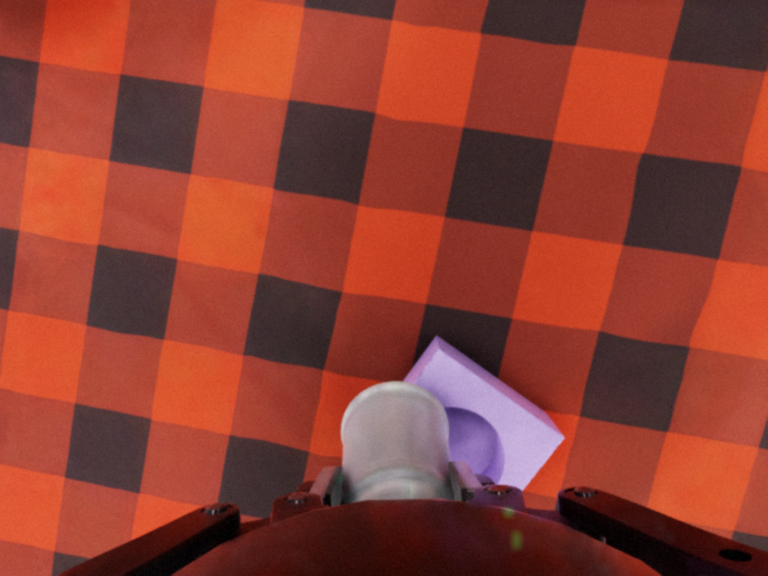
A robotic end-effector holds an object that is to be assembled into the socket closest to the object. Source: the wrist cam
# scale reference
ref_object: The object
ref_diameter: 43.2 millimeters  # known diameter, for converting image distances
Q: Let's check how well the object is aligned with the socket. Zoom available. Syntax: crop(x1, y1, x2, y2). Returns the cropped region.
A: crop(220, 196, 600, 576)
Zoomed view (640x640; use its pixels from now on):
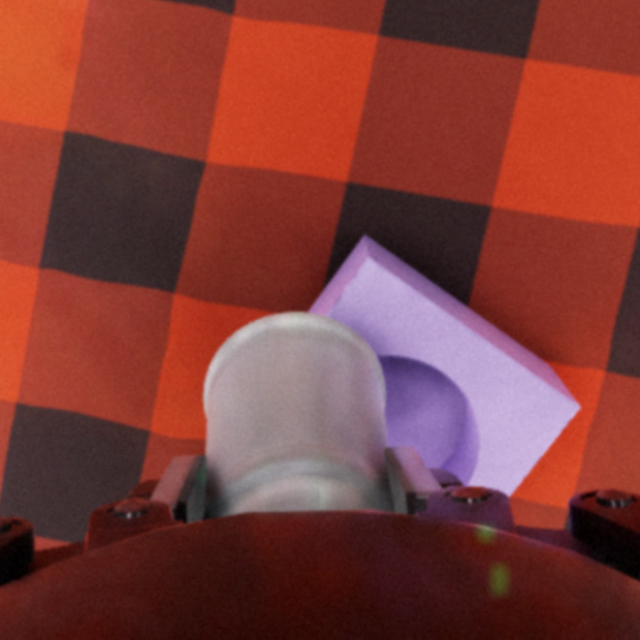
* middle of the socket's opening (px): [389, 442]
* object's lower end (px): [294, 390]
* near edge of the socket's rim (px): [388, 355]
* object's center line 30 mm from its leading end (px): [298, 476]
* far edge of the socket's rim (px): [389, 527]
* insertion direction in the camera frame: [0.08, -0.09, 0.99]
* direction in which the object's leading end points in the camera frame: [-0.01, -0.31, 0.95]
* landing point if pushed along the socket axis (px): [295, 381]
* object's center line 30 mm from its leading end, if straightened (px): [286, 446]
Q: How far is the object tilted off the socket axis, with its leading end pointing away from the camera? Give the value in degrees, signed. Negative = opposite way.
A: -12.9
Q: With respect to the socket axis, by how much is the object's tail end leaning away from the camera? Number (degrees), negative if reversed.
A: 12.9
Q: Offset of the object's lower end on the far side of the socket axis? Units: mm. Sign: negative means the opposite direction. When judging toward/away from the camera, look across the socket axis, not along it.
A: -15.2
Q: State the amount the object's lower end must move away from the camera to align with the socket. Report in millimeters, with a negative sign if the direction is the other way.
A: 15.2
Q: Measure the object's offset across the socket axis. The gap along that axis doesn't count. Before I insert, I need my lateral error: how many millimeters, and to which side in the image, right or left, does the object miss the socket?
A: 22.8 mm, left
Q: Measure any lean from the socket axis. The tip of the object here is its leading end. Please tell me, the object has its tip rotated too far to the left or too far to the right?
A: Too far to the left.
